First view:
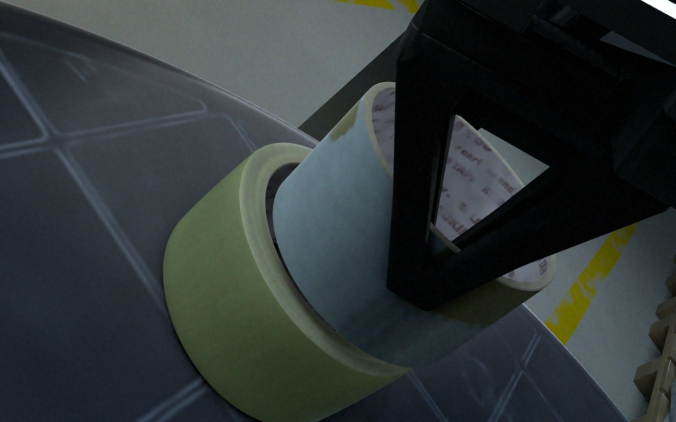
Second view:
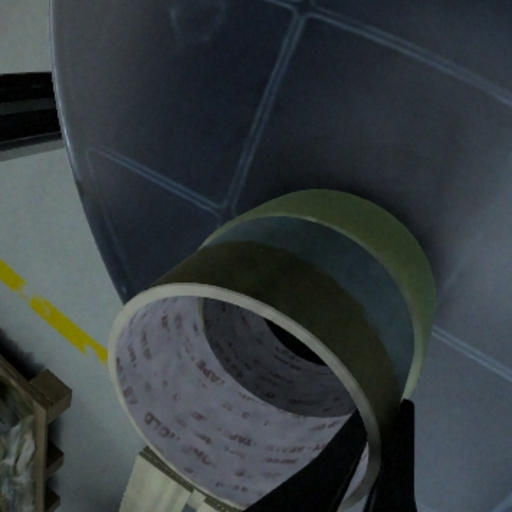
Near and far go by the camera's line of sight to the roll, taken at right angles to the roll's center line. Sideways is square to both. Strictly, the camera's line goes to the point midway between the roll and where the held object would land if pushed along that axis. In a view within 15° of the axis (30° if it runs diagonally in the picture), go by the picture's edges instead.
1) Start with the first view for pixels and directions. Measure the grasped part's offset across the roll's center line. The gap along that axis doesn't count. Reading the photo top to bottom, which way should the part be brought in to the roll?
Toward the top
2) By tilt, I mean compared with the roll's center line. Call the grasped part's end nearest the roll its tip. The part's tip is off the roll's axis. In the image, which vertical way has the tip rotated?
Down
